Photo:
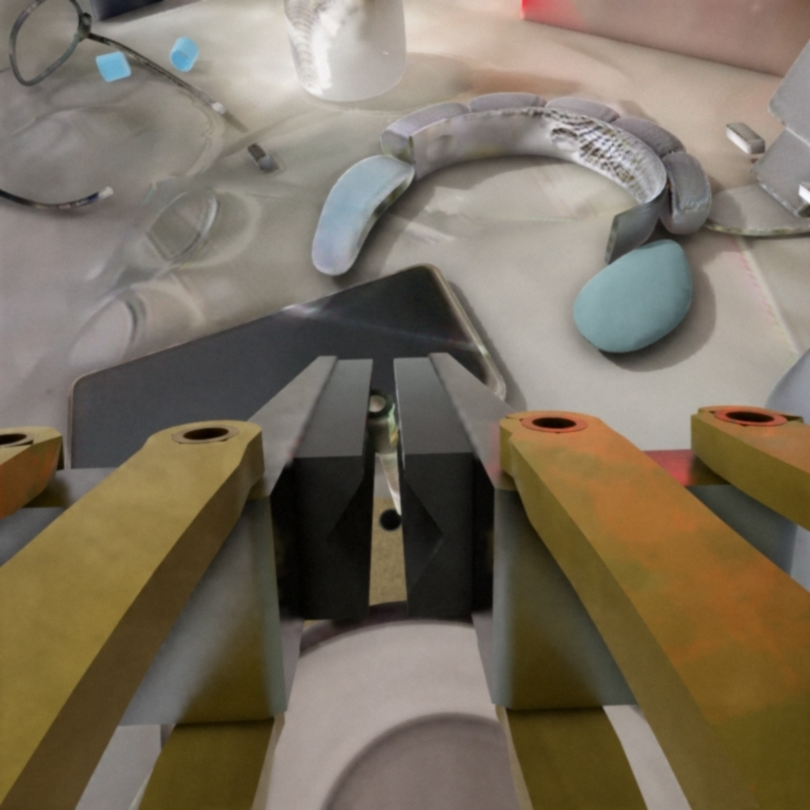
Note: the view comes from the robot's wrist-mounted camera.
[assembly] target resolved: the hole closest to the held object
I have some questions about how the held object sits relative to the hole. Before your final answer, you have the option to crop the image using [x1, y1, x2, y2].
[350, 420, 490, 560]
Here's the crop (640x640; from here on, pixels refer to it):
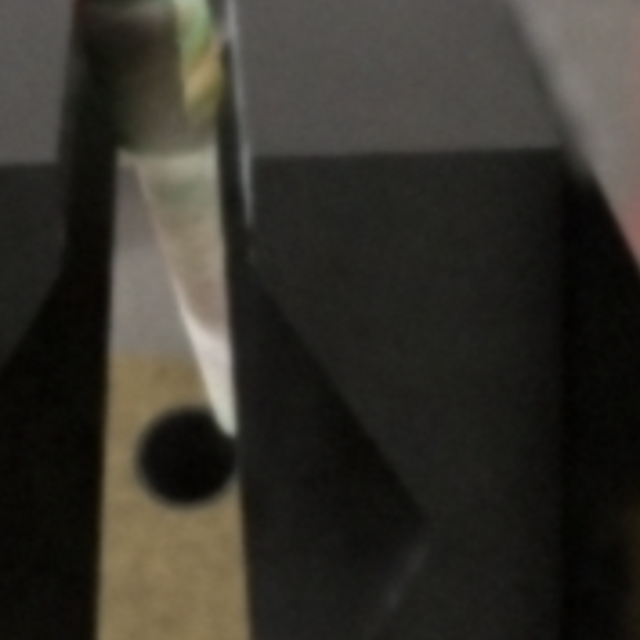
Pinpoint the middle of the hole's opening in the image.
(189,457)
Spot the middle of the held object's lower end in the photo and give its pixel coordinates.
(244,412)
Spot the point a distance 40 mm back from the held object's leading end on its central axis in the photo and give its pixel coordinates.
(154,32)
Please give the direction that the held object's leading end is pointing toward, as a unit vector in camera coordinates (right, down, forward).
[0.10, 0.58, 0.81]
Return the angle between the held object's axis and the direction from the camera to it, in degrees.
26 degrees
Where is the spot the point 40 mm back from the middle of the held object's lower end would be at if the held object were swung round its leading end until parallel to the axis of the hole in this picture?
(145,59)
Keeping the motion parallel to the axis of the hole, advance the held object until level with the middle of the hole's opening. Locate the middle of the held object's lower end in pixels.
(262,474)
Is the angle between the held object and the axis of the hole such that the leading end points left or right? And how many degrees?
left, 1 degree
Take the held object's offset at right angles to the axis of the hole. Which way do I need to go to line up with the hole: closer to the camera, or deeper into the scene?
Deeper into the scene.
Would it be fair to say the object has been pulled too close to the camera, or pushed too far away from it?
pulled
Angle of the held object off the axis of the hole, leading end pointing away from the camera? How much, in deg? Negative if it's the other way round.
-2
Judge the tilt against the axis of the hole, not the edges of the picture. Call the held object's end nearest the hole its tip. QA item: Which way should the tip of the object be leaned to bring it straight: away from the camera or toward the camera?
The tip should be leaned 2° away from the camera.
